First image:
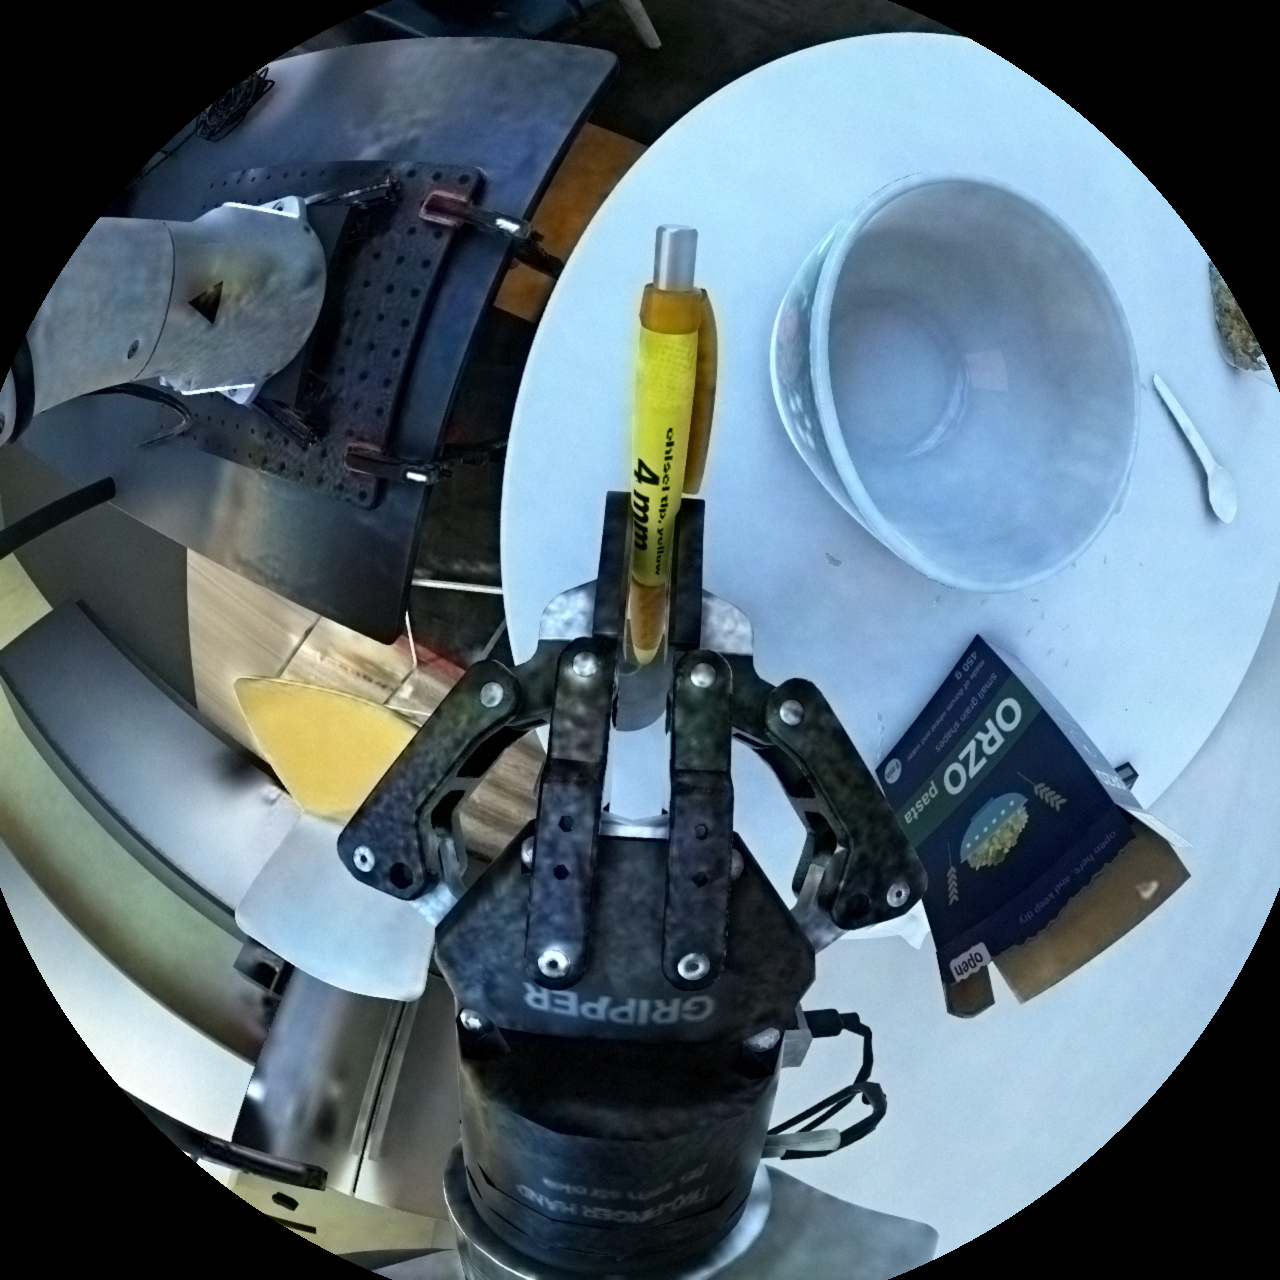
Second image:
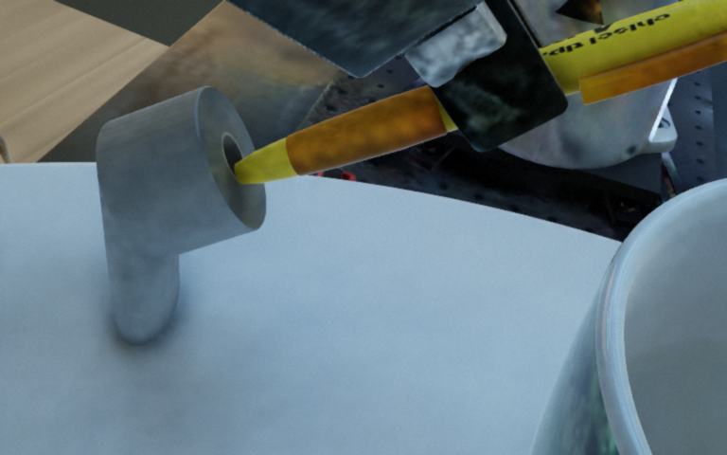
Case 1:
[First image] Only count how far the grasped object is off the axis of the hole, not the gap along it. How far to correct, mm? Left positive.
7.2 mm
